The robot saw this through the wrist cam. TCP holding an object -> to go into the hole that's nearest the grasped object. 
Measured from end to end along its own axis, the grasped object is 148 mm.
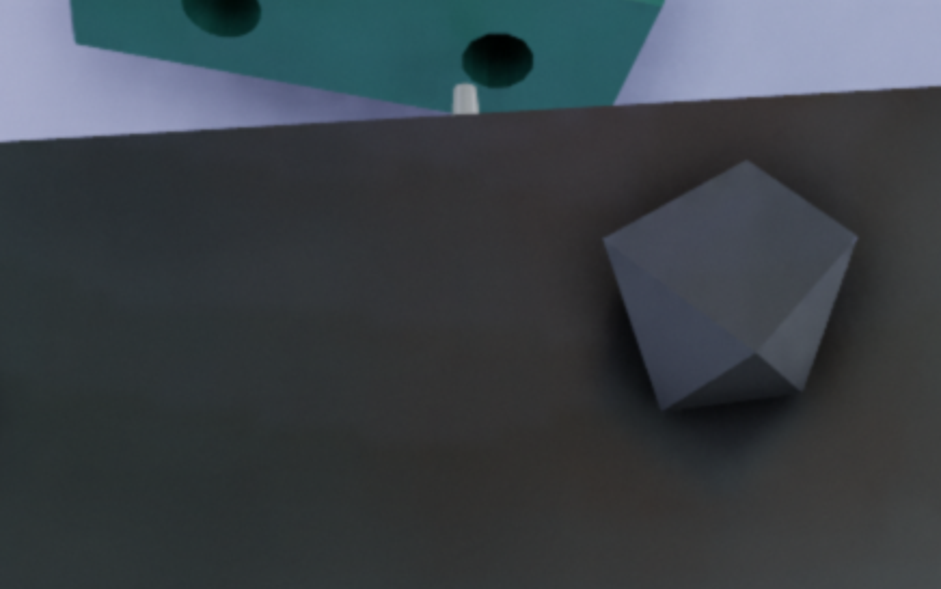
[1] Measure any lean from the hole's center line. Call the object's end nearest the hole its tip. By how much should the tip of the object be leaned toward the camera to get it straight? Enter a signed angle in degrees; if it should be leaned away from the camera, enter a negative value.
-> -13°
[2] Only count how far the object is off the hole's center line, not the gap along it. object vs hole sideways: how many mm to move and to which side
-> 3.0 mm, right
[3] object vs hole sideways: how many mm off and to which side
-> 3.0 mm, left
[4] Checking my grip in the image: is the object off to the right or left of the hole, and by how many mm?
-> Left, 3.0 mm
